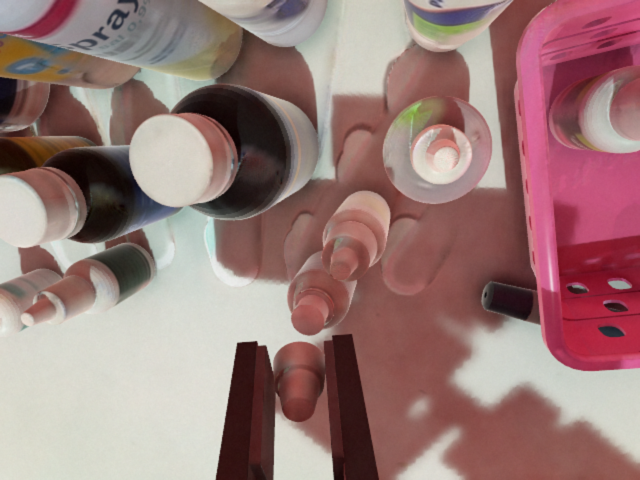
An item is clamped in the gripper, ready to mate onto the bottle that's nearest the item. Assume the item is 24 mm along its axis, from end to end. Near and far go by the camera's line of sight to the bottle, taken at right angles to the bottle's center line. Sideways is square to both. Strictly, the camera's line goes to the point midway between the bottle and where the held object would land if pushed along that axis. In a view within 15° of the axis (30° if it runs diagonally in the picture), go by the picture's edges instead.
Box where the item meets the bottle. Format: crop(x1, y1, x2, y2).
crop(160, 260, 350, 450)
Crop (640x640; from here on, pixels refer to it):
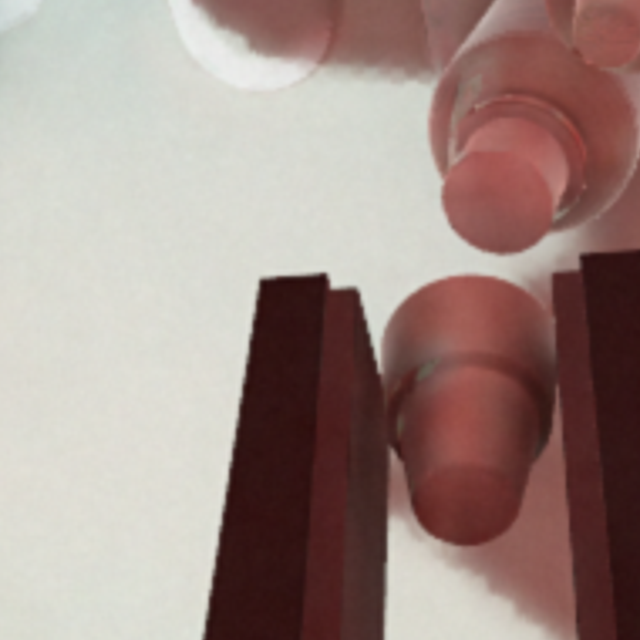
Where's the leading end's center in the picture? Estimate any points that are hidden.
(471, 348)
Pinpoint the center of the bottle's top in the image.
(497, 203)
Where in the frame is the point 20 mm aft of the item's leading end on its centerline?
(467, 476)
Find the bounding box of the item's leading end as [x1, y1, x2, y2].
[381, 270, 560, 423]
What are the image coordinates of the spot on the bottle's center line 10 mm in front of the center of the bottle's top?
(477, 242)
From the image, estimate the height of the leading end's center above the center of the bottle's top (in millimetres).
21.0 mm
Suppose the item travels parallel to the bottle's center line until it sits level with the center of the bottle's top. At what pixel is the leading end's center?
(512, 254)
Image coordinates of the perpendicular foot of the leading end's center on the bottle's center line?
(453, 291)
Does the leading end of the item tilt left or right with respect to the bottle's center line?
Left
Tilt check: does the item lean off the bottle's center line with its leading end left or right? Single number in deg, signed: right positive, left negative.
-13
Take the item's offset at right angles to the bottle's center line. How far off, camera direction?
5.6 mm too far from the camera.
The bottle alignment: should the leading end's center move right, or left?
Left
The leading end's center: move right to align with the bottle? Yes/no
No
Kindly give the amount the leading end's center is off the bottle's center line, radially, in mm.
7.1 mm
